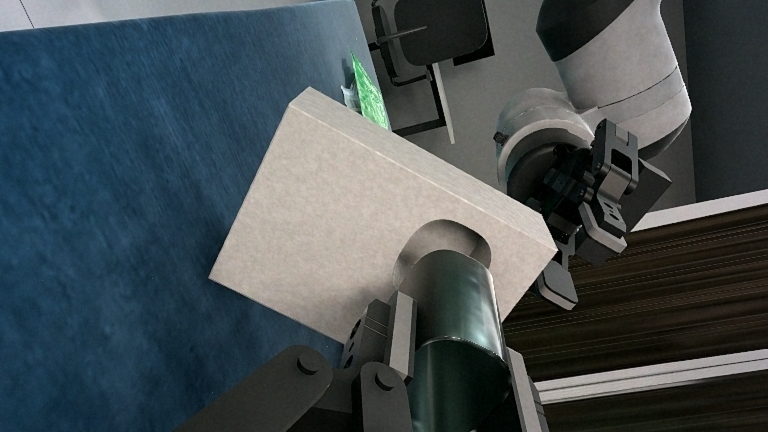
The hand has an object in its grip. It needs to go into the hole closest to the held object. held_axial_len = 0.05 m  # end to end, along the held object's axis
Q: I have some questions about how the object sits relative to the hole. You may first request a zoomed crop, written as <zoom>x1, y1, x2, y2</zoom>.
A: <zoom>310, 122, 620, 432</zoom>
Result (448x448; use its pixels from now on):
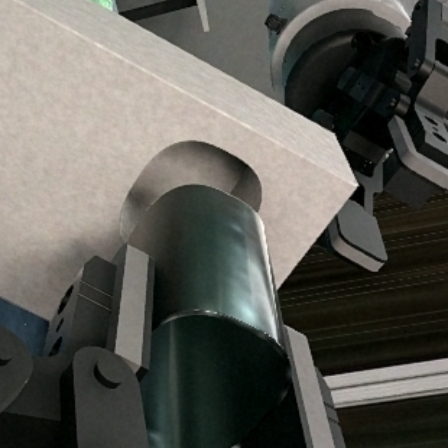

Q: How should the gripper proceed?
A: Shift the object 5 mm towards the camera. Then guide it straight in.
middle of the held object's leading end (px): x=191, y=248
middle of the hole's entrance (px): x=189, y=210
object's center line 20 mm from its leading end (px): x=192, y=297
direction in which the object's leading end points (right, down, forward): [0.09, -0.42, 0.90]
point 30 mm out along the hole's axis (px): x=191, y=274
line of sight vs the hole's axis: 29°

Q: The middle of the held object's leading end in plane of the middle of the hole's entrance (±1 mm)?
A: no
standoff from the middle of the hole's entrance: 11 mm
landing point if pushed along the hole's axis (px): x=190, y=225
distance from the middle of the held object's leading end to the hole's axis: 5 mm
